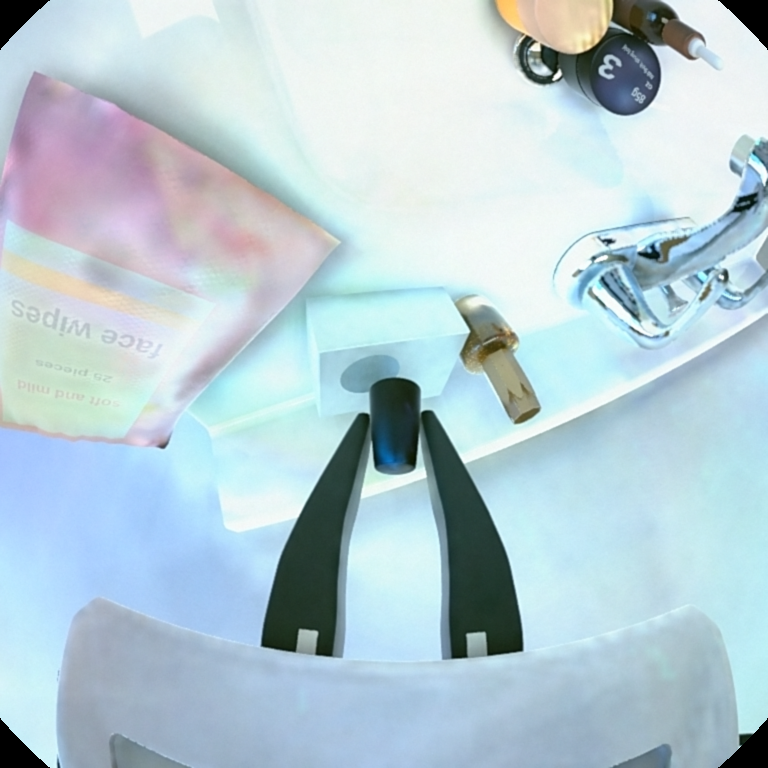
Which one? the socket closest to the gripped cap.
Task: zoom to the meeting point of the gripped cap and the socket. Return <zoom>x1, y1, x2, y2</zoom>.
<zoom>300, 330, 480, 510</zoom>
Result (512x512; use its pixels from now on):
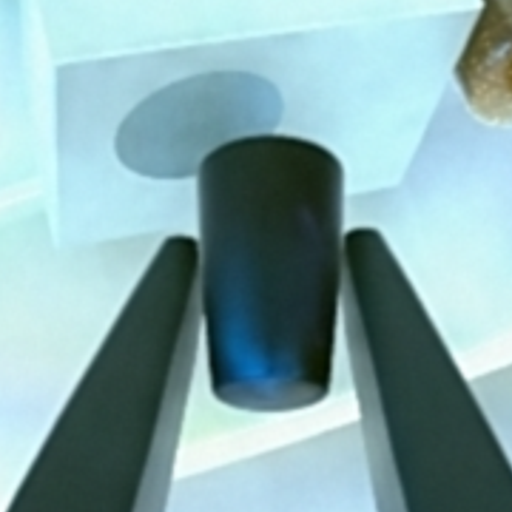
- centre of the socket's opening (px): (200, 128)
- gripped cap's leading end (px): (270, 174)
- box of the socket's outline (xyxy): [114, 70, 283, 179]
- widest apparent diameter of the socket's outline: 176 px
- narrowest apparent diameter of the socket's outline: 98 px
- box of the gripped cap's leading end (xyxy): [196, 131, 344, 211]
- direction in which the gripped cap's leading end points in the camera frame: [0.01, -0.84, 0.55]
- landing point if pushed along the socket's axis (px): (251, 123)

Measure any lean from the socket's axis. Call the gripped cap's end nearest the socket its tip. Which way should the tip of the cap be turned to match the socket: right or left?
Left

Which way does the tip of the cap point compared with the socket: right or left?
Right

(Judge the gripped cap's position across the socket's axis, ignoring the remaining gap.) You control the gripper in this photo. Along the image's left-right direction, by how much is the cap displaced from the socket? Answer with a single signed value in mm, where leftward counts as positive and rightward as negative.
-8 mm

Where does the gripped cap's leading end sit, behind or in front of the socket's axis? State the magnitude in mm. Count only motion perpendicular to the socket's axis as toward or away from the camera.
4 mm behind

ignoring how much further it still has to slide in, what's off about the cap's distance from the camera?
it's too far
